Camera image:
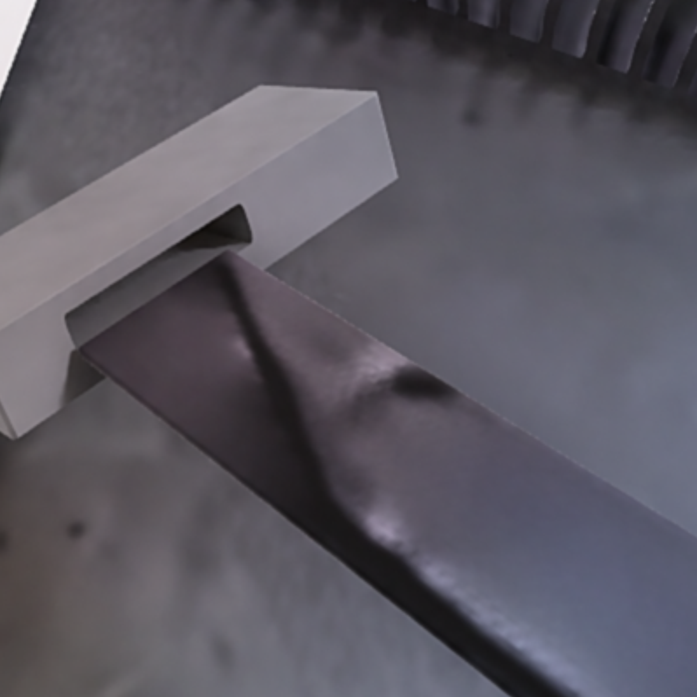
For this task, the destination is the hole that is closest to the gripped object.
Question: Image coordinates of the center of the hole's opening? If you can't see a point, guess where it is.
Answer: [163, 276]
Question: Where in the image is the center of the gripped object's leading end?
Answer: [156, 299]
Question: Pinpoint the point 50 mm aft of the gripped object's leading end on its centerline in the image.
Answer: [458, 509]
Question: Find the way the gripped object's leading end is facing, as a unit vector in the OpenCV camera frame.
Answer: [-0.67, -0.47, 0.58]
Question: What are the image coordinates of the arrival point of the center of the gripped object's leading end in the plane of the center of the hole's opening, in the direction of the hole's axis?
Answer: [153, 298]
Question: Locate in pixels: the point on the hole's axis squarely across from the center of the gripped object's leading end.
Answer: [166, 277]
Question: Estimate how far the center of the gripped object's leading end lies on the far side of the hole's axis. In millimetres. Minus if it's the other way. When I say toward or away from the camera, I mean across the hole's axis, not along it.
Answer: -0.5
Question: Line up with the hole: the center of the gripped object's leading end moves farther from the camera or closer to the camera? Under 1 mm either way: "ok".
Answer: ok
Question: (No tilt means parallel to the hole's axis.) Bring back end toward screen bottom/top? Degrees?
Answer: Toward screen top, 12.8°
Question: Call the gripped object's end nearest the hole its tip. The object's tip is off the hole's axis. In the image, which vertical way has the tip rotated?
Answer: Up
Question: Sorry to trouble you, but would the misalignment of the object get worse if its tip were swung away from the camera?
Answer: No
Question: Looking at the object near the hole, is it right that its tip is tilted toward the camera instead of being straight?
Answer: Yes
